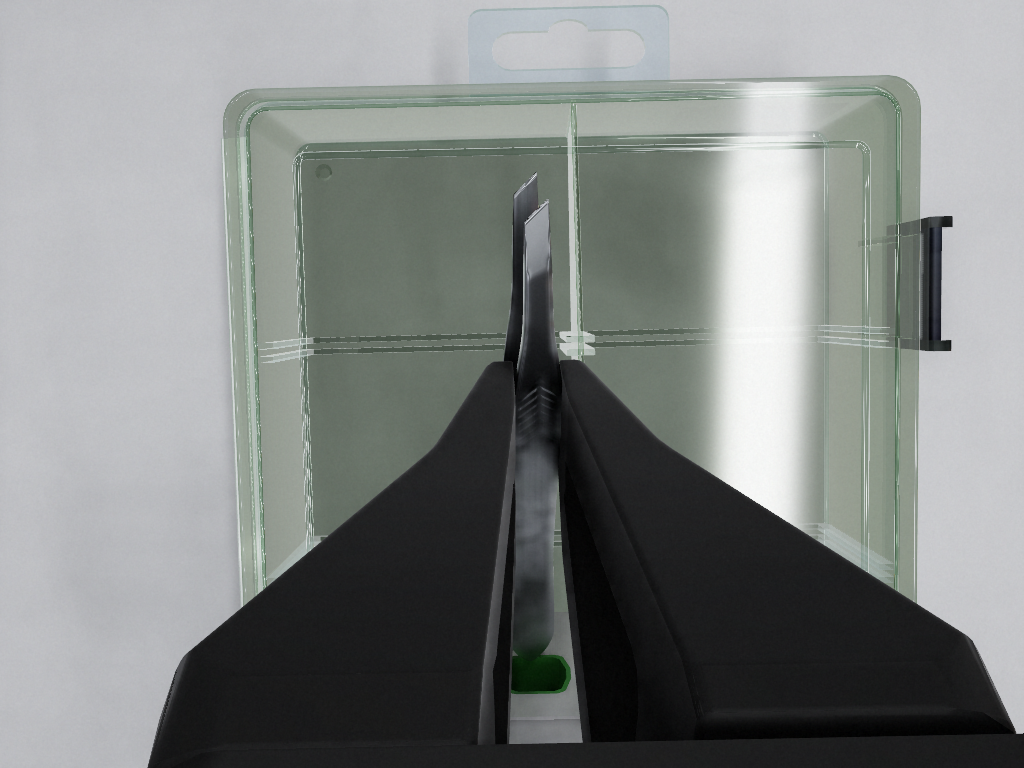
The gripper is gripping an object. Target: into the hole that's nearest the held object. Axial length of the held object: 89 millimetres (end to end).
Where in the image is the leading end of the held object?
(530, 656)
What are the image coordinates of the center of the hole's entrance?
(534, 674)
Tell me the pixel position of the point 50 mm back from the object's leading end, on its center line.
(530, 441)
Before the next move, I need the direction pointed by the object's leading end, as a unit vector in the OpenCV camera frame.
[0.01, 0.76, 0.65]
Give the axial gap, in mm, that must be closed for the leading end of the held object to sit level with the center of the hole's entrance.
1.3 mm
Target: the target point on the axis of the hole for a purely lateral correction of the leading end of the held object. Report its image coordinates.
(534, 669)
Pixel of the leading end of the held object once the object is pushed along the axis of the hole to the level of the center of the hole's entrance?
(530, 661)
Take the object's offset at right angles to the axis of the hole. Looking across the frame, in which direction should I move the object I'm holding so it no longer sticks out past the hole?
To the right.
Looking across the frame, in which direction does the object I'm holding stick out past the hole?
To the left.
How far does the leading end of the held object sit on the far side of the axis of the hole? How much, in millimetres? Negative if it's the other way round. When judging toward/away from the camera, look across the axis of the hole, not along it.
2.5
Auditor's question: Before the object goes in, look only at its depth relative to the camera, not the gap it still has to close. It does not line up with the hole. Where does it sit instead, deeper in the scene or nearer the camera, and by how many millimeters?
Deeper in the scene, 2.5 mm
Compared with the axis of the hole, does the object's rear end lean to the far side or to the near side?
Near side
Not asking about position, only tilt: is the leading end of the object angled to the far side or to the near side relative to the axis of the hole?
Far side
